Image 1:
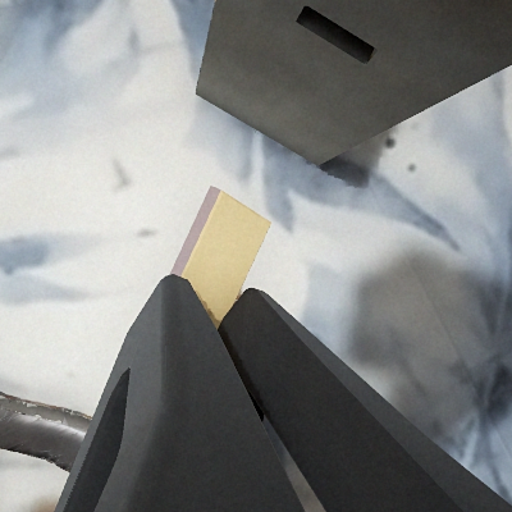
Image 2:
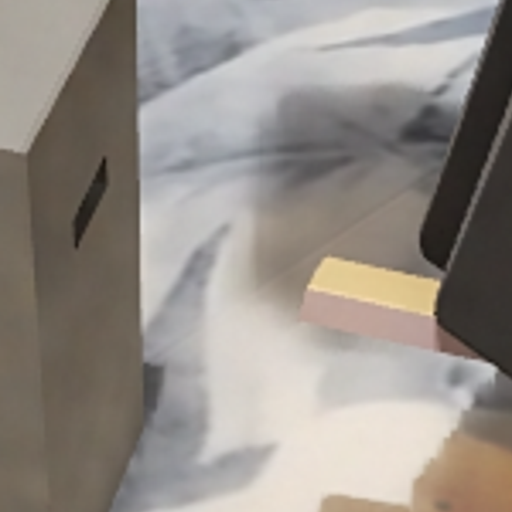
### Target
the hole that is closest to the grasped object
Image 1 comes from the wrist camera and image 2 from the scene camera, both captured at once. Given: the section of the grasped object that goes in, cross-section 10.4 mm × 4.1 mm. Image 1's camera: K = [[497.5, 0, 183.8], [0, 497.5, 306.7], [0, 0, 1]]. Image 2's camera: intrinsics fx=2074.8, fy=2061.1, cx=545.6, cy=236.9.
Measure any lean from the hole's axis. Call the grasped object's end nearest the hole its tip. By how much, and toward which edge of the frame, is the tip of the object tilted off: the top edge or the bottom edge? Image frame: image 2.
2° toward the top edge
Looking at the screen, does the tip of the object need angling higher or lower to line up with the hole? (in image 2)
Lower
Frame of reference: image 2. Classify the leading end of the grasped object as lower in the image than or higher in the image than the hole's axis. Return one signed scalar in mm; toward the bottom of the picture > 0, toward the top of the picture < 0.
4.3
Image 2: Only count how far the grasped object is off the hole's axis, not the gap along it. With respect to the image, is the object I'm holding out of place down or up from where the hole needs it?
down
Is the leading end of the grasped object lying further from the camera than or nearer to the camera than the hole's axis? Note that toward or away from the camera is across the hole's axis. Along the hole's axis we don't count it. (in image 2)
further
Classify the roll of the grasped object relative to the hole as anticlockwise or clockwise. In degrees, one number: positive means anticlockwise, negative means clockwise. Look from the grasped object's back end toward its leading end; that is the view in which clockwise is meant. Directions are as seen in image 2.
-24
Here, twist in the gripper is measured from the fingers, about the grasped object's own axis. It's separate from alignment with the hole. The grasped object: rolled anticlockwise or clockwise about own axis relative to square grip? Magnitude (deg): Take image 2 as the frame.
clockwise, 9°
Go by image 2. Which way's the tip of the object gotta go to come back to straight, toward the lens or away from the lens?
Away
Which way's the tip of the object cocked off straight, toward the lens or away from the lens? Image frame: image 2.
Toward
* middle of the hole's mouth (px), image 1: (336, 35)
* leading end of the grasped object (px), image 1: (244, 201)
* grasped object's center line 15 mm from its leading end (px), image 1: (201, 293)
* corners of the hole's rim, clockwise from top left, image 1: (305, 4), (380, 51), (365, 64), (295, 21)
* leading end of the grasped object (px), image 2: (306, 285)
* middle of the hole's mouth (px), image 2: (90, 201)
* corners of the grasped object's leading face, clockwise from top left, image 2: (314, 252), (306, 286), (298, 320), (306, 285)
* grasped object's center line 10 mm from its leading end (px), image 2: (399, 306)
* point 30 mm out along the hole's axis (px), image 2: (376, 257)
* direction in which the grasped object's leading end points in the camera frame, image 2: [-0.97, -0.22, -0.10]
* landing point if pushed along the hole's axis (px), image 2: (94, 244)
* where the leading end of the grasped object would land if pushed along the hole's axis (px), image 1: (323, 56)
